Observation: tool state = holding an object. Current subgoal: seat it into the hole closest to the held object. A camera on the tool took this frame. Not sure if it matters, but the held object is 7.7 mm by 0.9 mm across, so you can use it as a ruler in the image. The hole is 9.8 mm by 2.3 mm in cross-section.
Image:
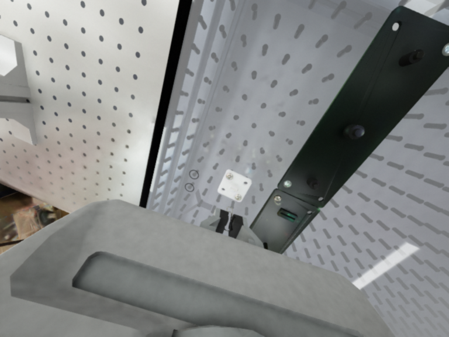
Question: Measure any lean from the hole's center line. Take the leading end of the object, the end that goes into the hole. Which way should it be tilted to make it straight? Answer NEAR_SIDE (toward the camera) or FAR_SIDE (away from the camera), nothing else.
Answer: FAR_SIDE

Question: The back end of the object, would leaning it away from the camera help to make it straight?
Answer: No

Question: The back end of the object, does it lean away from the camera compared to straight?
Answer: Yes

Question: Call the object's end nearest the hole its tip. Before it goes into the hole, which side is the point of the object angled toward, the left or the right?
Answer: It's angled toward the left.

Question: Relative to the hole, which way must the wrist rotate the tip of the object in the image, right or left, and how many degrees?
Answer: Right, 4 degrees

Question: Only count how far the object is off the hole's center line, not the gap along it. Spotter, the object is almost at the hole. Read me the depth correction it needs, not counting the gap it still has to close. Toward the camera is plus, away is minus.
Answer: +6.1 mm

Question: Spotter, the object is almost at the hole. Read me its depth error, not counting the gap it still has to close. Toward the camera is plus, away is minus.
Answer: -6.1 mm

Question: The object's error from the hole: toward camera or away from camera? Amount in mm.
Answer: Away from camera, 6.1 mm.
